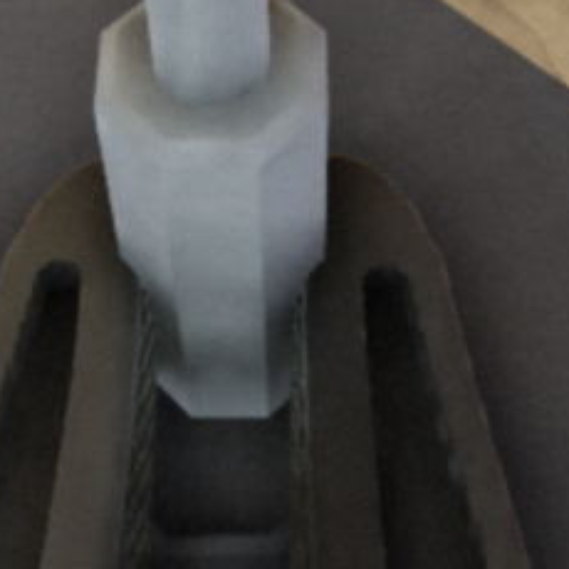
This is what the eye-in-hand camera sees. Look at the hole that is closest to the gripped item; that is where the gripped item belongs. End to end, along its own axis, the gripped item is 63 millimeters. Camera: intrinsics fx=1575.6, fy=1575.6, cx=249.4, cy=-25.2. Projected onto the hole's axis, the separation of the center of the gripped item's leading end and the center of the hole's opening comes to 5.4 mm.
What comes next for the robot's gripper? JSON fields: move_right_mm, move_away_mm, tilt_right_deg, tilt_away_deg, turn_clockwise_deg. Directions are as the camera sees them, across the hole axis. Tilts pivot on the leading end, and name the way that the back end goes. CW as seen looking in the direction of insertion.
{"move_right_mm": -2.4, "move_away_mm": -2.3, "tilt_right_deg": -6, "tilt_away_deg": 1, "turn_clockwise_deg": 0}
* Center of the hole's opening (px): (221, 414)
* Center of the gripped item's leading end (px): (232, 338)
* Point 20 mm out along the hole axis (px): (170, 278)
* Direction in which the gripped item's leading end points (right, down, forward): [0.03, 0.63, 0.77]
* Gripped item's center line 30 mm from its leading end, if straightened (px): (150, 89)
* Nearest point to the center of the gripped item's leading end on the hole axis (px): (209, 381)
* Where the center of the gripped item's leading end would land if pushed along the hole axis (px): (243, 372)
